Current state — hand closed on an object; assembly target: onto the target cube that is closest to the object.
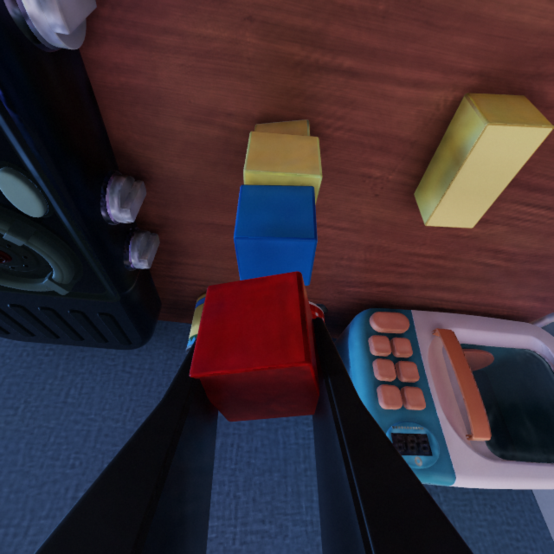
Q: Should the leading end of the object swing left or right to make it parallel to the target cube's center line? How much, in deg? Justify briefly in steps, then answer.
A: Leading end at [264, 308]
20 mm back along its center line: [262, 364]
If it were straight, that would be at [260, 369]
The difference has a component of 2.1 px right
At about 3.51 px/mm, that's 2.1 / 3.51 = 0.6 mm
Its tail end leans asin(0.6 / 20) = 2° that way, so its leading end points left
So: 2° right
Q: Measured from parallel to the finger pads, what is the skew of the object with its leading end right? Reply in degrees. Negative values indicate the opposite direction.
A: 0
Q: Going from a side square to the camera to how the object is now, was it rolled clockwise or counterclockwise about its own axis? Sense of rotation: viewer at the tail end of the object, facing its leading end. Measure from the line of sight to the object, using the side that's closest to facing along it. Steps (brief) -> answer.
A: Across its leading end, its midline runs from [222, 314] to [309, 302]
Square to the camera, that would run from [219, 307] to [309, 309]
So it's rolled about 16° counterclockwise
So: Counterclockwise
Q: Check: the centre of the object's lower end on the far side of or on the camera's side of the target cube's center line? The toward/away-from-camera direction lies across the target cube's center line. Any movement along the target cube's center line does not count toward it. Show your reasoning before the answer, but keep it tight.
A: Leading end at [264, 308], target cube at [275, 264]
Gap along the axis ≈ 20.7 mm
Pushed straight on, it lands at [268, 259]
Its miss has a component of 5.1 px towards the camera
Scale that way ≈ 1.64 px/mm
Offset = 5.1 / 1.64 = 3.1 mm
So: Camera's side
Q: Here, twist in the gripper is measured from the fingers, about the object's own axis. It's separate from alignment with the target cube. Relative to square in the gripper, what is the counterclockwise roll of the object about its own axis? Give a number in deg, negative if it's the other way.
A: 13
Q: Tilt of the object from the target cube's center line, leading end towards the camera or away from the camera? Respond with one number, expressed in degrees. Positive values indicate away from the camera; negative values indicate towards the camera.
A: 10
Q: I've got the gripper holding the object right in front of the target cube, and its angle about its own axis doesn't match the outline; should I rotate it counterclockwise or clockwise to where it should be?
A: Rotate it 13° clockwise.
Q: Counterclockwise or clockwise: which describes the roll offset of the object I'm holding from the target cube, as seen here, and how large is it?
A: Counterclockwise, 13°.
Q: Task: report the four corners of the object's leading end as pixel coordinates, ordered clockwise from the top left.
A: [205, 285], [301, 269], [315, 328], [236, 339]
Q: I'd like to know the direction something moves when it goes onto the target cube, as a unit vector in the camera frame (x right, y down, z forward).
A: [0.04, -0.82, 0.57]
